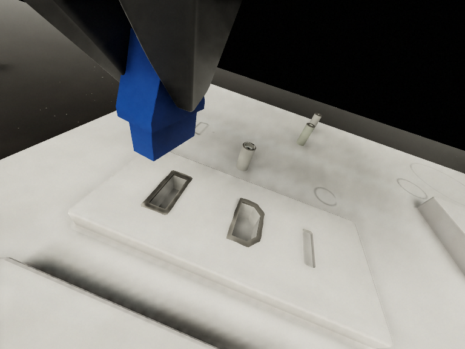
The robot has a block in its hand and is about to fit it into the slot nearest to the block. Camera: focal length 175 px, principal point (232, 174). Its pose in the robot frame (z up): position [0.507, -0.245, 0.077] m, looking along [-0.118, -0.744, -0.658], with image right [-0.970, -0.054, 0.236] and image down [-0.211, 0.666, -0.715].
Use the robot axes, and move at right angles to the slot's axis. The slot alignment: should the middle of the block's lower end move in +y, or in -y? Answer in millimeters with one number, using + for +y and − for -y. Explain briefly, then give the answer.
Move right ≈ 0.6 mm, along [-0.95, -0.31, 0.00]
Move away from the camera ≈ 6.7 mm, along [0.31, -0.95, 0.00]
y: 0.6 × -0.31 + 6.7 × -0.95 = -6.6 mm
=> -6.6

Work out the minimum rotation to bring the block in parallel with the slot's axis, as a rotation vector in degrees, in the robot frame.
[-1, -1, 0]

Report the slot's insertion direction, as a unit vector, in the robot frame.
[0.00, 0.00, -1.00]

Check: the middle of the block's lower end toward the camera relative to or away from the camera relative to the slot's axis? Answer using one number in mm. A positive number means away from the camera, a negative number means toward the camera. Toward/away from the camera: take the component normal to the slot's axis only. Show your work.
Leading end at (167, 142), slot at (169, 189)
Gap along the axis ≈ 29.8 mm
Pushed straight in, it lands at (168, 202)
Its miss has a component of 12.2 px toward the camera
Scale that way ≈ 1.82 px/mm
Offset = 12.2 / 1.82 = 6.7 mm
=> -6.7

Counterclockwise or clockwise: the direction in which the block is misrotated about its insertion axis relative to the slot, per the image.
clockwise

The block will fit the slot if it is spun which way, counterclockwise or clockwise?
counterclockwise
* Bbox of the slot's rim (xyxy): [148, 173, 187, 209]
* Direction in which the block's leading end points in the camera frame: [-0.23, 0.72, 0.65]
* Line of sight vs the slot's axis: 41°
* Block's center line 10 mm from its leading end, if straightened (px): (167, 110)
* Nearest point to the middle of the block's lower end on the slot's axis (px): (169, 130)
